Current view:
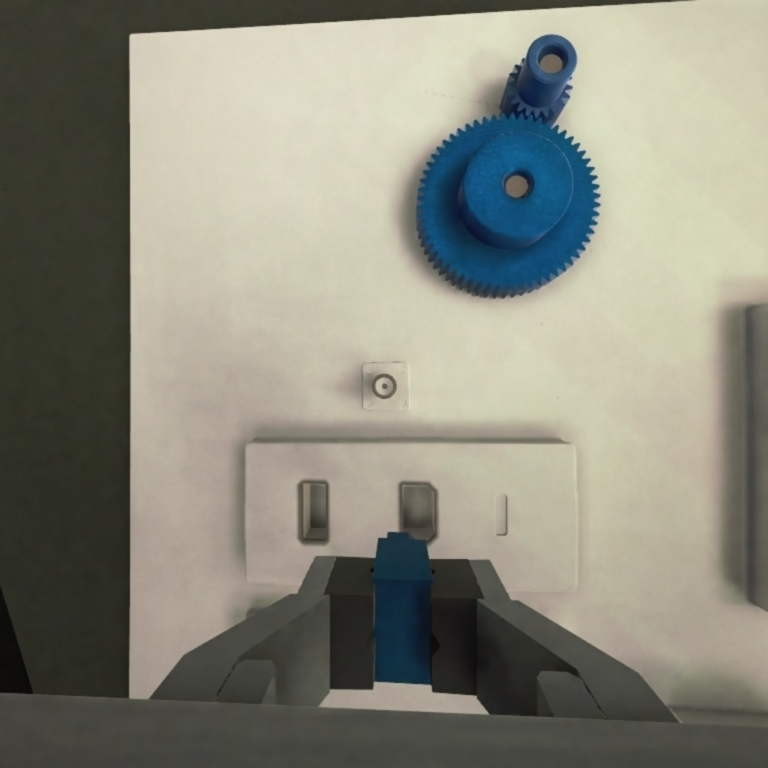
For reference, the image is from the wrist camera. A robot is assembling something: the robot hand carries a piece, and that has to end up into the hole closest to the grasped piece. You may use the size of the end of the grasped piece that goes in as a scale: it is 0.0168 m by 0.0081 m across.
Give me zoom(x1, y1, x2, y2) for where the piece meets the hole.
zoom(260, 440, 500, 680)
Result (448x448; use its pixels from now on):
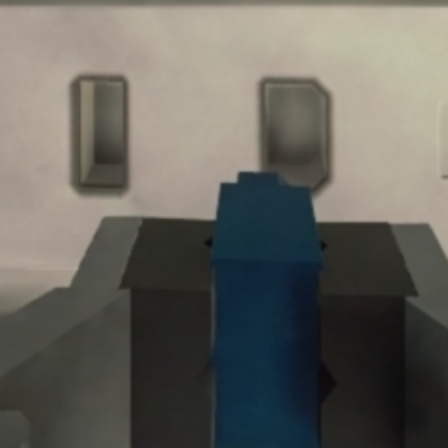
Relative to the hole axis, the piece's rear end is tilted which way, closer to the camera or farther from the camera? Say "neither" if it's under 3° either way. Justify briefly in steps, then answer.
Leading end at [264, 228]
20 mm back along its center line: [266, 321]
If it were straight, that would be at [264, 317]
The difference has a component of 4.5 px farther from the camera
At about 8.74 px/mm, that's 4.5 / 8.74 = 0.5 mm
Its rear end leans asin(0.5 / 20) = 1° that way, so its leading end points closer to the camera
Answer: neither
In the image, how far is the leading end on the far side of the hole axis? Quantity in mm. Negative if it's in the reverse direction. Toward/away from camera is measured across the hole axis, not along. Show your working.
Leading end at [264, 228], hole at [296, 137]
Gap along the axis ≈ 26.5 mm
Pushed straight in, it lands at [264, 155]
Its miss has a component of 16.6 px farther from the camera
Scale that way ≈ 5.35 px/mm
Offset = 16.6 / 5.35 = 3.1 mm
Answer: 3.1
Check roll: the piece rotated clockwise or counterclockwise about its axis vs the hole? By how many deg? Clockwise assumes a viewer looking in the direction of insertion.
Clockwise, 1°
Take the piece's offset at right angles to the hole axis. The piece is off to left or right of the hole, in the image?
Left
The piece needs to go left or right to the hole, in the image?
Right
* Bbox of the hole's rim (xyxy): [265, 84, 327, 191]
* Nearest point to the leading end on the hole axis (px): [305, 205]
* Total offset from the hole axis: 7.0 mm
